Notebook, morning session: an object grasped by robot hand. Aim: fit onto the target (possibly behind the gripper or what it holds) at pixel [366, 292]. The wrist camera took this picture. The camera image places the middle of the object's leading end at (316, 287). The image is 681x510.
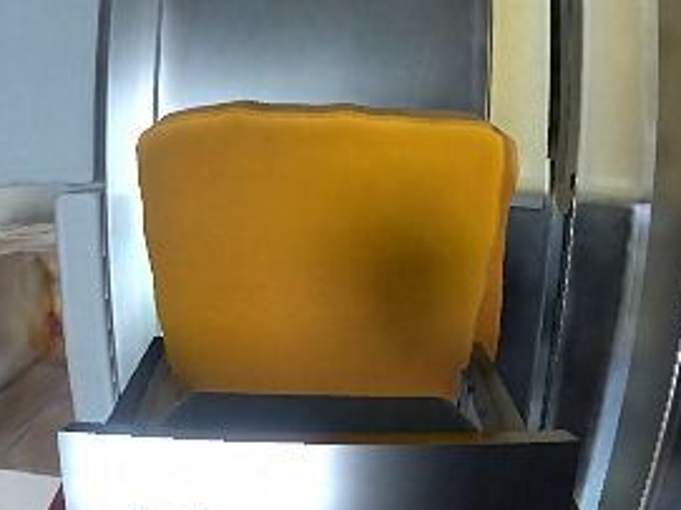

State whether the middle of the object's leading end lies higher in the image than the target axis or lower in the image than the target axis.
Higher
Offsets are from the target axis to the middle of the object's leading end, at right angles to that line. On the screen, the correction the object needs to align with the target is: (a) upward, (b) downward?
(b) downward
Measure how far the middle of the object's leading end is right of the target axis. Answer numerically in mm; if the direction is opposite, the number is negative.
-12.5
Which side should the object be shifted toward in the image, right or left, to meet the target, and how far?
Right, 12.5 mm
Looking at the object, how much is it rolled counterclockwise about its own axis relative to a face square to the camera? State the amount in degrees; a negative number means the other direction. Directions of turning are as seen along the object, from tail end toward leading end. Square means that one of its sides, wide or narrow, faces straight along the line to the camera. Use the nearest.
-0.5
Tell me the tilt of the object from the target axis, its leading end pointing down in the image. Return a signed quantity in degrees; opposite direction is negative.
-14.5
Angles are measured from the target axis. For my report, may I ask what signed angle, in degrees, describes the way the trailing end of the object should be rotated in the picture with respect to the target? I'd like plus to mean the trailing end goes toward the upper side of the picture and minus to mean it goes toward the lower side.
+14.5°
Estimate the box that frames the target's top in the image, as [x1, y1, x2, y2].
[223, 118, 519, 451]
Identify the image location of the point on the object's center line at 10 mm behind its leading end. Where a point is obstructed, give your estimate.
(316, 309)
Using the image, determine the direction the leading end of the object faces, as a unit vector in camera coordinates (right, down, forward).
[-0.04, -0.51, 0.86]
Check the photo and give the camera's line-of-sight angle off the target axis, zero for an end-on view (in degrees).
13.6
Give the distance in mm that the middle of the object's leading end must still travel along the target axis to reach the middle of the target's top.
Unclear from nearly end-on: probably 18 to 34 mm. A side view would settle it.
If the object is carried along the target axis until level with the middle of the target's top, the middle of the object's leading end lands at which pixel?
(318, 269)
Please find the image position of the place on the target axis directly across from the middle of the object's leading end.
(372, 313)
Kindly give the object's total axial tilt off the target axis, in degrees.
14.5
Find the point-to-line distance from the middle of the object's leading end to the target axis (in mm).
13.9
